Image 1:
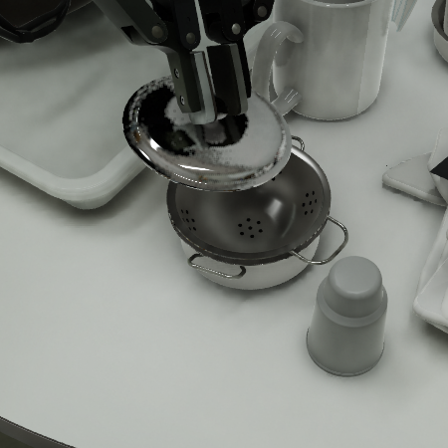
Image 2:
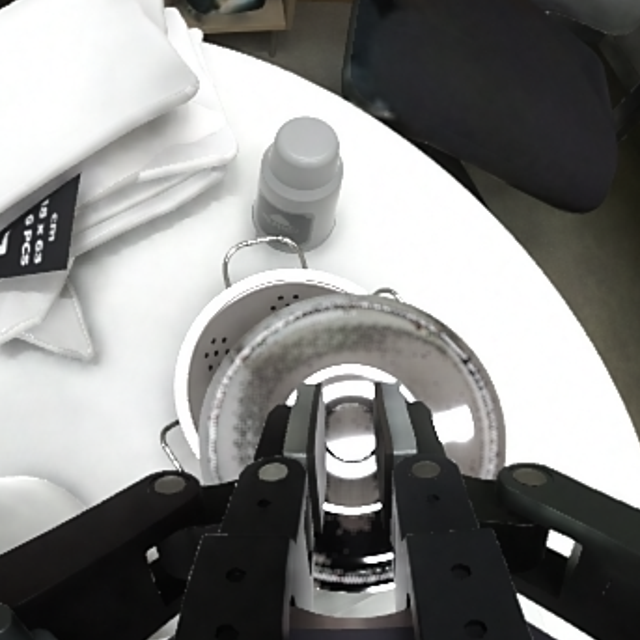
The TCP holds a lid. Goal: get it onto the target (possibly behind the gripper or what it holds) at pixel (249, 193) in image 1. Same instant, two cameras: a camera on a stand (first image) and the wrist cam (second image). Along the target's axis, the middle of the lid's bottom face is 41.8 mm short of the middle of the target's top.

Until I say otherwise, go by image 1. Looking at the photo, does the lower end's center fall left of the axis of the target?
yes
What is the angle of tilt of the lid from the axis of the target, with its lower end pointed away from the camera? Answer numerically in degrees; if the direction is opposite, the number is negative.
-2
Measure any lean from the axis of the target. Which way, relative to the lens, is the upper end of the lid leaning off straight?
Away from the lens
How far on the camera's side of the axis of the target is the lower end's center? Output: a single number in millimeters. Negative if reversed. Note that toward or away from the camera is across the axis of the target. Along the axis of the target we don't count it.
-12.5
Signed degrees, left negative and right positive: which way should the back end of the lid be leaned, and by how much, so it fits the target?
-12°
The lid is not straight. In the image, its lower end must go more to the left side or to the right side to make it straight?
right
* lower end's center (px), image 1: (209, 130)
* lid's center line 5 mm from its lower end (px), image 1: (210, 123)
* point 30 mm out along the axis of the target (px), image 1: (248, 158)
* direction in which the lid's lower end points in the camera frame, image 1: [-0.24, 0.60, 0.77]
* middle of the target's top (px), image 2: (300, 386)
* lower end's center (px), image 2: (351, 438)
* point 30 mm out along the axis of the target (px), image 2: (307, 375)
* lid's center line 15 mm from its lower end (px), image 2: (351, 434)
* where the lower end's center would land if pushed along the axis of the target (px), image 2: (332, 440)
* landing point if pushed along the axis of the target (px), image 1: (213, 180)
